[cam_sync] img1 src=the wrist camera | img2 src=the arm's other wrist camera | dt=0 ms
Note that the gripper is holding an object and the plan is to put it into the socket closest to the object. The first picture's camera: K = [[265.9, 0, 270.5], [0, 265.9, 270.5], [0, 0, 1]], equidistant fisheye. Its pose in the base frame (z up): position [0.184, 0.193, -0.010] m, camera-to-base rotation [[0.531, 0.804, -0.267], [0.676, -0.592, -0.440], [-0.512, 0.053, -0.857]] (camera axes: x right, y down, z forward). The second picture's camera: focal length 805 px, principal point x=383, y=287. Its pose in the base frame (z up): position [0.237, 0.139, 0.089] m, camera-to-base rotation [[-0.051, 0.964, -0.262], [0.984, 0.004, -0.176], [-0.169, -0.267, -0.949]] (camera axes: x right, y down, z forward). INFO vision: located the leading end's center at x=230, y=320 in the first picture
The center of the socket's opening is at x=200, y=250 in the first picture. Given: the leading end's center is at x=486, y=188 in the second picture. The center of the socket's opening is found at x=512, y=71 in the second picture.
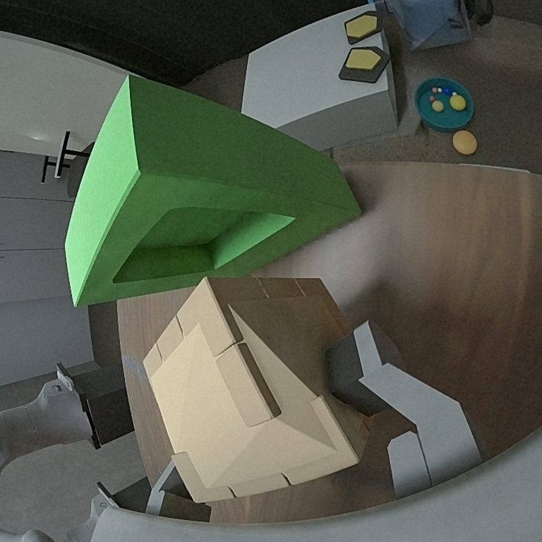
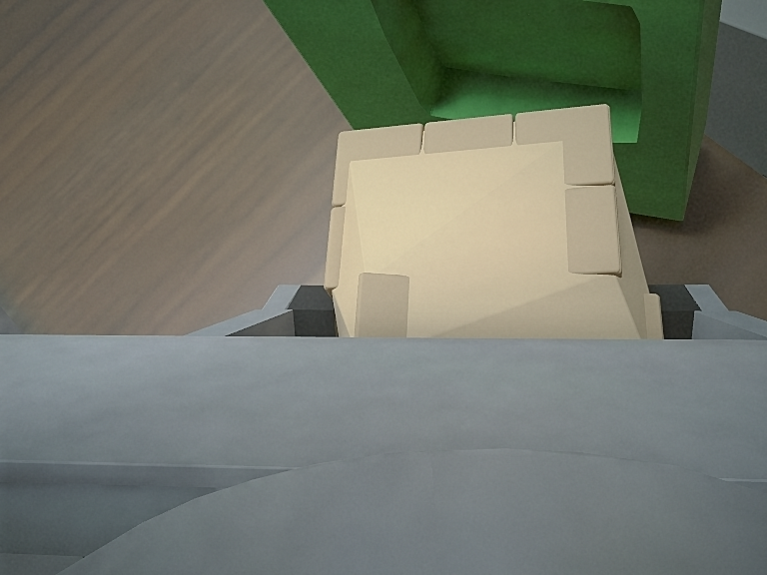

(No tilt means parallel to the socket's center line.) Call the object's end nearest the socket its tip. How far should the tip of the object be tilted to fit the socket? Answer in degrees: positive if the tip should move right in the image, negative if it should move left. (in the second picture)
+14°
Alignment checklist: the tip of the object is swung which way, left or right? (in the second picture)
left
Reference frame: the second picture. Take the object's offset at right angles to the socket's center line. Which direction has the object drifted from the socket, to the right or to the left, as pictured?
It has drifted to the right.
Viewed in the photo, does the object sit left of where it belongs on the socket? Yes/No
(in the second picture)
No
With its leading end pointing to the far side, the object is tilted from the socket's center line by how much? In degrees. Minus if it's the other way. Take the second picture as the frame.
12
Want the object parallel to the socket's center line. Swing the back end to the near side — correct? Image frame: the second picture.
No
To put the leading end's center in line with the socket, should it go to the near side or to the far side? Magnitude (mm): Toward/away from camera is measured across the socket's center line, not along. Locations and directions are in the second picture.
1 mm to the near side
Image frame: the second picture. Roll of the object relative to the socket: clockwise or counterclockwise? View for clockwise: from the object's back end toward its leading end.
Clockwise
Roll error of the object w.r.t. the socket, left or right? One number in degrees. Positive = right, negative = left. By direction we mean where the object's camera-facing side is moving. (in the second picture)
2
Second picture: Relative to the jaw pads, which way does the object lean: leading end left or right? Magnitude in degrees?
0 degrees
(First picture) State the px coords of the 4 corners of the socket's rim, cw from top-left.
x=167, y=205, x=300, y=216, x=215, y=270, x=108, y=285
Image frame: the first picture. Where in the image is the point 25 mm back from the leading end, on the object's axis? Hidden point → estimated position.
x=260, y=381
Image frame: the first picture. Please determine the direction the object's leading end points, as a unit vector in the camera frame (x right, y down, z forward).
[-0.45, -0.79, 0.42]
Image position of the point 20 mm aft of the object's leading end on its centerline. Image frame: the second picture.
x=485, y=266
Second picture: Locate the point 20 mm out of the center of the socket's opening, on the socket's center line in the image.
x=489, y=147
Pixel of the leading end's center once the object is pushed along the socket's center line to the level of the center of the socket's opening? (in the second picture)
x=519, y=76
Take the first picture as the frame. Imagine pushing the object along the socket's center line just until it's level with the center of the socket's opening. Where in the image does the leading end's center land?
x=206, y=248
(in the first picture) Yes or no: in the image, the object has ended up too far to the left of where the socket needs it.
No
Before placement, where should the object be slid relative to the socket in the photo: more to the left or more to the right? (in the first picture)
It should be slid more to the left.
